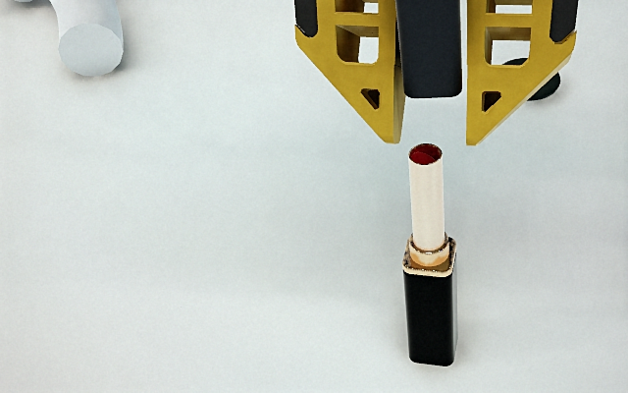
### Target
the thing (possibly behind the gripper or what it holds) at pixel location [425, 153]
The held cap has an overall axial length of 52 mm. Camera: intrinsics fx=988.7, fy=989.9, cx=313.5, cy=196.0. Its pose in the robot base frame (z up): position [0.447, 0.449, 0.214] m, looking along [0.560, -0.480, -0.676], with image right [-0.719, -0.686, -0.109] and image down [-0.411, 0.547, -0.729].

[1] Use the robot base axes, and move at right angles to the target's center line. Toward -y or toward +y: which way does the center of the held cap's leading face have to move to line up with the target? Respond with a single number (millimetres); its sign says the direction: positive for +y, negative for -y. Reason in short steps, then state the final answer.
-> Move to the right ≈ -2.8 mm, along [-0.76, -0.65, 0.00]
Move further from the camera ≈ -2.9 mm, along [0.65, -0.76, 0.00]
y: -2.8 × -0.65 + -2.9 × -0.76 = 4.0 mm
=> 4.0
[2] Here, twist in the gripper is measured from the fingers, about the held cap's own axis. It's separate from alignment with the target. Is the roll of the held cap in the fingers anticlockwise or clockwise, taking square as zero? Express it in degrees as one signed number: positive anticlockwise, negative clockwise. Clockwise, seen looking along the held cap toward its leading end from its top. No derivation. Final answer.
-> 6
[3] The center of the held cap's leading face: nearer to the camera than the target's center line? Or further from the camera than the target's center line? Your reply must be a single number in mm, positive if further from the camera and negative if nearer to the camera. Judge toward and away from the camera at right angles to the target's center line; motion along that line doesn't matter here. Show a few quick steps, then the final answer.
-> Leading end at (433, 76), target at (425, 153)
Gap along the axis ≈ 23.4 mm
Pushed straight on, it lands at (435, 146)
Its miss has a component of 7.0 px further from the camera
Scale that way ≈ 2.39 px/mm
Offset = 7.0 / 2.39 = 2.9 mm
=> 2.9
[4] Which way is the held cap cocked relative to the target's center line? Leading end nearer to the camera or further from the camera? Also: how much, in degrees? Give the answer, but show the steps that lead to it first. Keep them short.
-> Leading end at (433, 76)
20 mm back along its center line: (429, 18)
If it were straight, that would be at (430, 9)
The difference has a component of 7.8 px nearer to the camera
At about 2.27 px/mm, that's 7.8 / 2.27 = 3.4 mm
Its top leans asin(3.4 / 20) = 10° that way, so its leading end points further from the camera
=> 10 degrees further
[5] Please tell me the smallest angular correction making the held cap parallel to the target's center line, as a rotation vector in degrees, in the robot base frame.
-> [8, 5, 0]
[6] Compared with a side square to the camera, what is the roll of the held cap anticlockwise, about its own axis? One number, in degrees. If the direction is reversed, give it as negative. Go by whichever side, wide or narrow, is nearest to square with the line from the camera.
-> -3
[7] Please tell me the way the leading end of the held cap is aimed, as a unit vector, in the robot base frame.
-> [0.10, -0.14, -0.99]
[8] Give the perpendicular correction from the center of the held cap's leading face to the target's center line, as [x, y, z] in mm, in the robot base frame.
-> [0.3, 4.1, 0.0]
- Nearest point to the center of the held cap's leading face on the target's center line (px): (422, 84)
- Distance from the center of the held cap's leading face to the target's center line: 4.1 mm
